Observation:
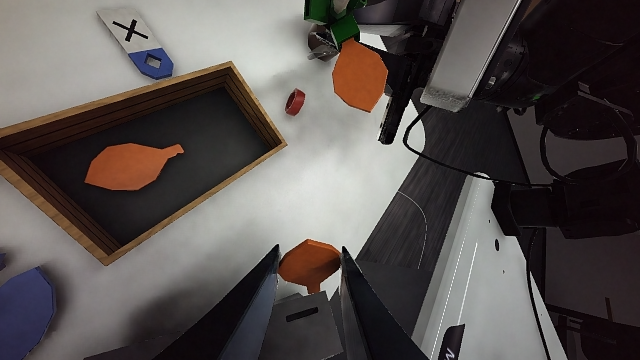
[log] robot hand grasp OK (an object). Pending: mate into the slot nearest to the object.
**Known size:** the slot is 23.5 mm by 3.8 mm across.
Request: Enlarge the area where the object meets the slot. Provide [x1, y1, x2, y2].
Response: [250, 220, 390, 360]
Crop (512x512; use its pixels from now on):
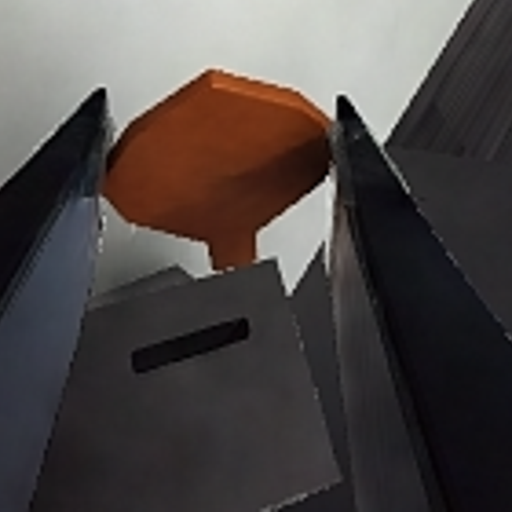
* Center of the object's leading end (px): (234, 259)
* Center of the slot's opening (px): (192, 344)
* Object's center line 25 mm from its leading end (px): (225, 196)
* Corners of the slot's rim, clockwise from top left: (129, 351), (246, 315), (251, 337), (133, 375)
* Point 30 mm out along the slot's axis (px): (224, 296)
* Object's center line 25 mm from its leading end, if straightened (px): (270, 201)
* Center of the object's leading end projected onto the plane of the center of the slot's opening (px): (202, 309)
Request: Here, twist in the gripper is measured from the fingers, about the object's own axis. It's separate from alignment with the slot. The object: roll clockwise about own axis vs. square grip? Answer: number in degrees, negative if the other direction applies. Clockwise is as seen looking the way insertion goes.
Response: -12
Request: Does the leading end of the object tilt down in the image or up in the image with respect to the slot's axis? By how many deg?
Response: 1 deg down
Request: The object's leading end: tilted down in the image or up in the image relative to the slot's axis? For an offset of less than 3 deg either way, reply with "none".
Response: none
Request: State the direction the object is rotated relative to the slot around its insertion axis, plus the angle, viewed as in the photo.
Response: clockwise, 7°
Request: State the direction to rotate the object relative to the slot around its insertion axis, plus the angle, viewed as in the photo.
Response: counterclockwise, 7°
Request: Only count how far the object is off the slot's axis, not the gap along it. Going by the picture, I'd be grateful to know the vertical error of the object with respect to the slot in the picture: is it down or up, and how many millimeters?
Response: Up, 6 mm
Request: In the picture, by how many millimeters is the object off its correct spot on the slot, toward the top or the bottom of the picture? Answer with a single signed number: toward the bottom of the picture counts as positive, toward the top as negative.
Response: -6 mm
